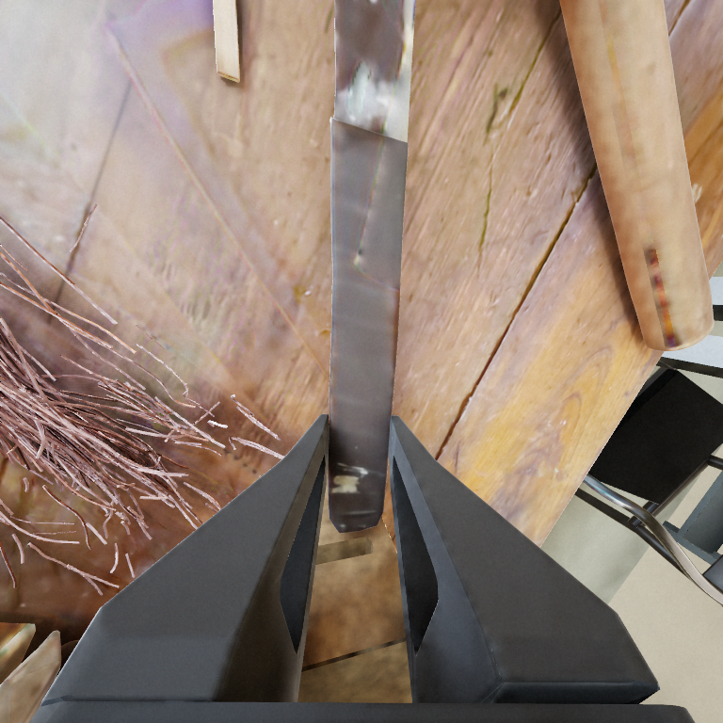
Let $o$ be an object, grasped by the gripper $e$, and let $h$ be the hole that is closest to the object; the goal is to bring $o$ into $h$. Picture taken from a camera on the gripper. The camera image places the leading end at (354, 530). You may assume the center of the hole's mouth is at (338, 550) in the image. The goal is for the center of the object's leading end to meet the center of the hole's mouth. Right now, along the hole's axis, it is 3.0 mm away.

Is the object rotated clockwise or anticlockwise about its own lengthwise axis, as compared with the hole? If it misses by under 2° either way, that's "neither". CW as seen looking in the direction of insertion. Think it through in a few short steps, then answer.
Across its leading end, its midline runs from (336, 531) to (372, 528)
Matched to the hole, that would run from (337, 533) to (371, 526)
So it's rolled about 5° clockwise
Answer: Clockwise
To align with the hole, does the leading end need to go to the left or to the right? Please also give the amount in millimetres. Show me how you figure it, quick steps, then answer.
Leading end at (354, 530), hole at (338, 550)
Gap along the axis ≈ 3.0 mm
Pushed straight in, it lands at (354, 535)
Its miss has a component of 15.6 px to the right
Scale that way ≈ 2.43 px/mm
Offset = 15.6 / 2.43 = 6.4 mm
Answer: Left, 6.4 mm
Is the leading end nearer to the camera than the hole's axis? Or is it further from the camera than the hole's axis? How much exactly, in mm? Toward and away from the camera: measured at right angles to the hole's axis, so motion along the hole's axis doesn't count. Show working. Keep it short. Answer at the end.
Leading end at (354, 530), hole at (338, 550)
Gap along the axis ≈ 3.0 mm
Pushed straight in, it lands at (354, 535)
Its miss has a component of 15.2 px further from the camera
Scale that way ≈ 2.11 px/mm
Offset = 15.2 / 2.11 = 7.2 mm
Answer: Further, 7.2 mm
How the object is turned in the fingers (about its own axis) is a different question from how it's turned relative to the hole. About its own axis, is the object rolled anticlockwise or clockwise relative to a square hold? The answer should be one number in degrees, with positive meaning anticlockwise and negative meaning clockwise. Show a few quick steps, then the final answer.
Across its leading end, its midline runs from (336, 531) to (372, 528)
Square in the fingers, that would run from (336, 529) to (372, 530)
So it's rolled about 9° anticlockwise
Answer: 9
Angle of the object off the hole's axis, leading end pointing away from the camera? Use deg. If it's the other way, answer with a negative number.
0
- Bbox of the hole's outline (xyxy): [302, 537, 373, 566]
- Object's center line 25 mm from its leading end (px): (356, 478)
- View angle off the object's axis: 45°
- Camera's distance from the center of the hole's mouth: 13.7 cm
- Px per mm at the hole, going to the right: 2.5
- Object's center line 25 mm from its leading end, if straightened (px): (356, 478)
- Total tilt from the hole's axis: 0°
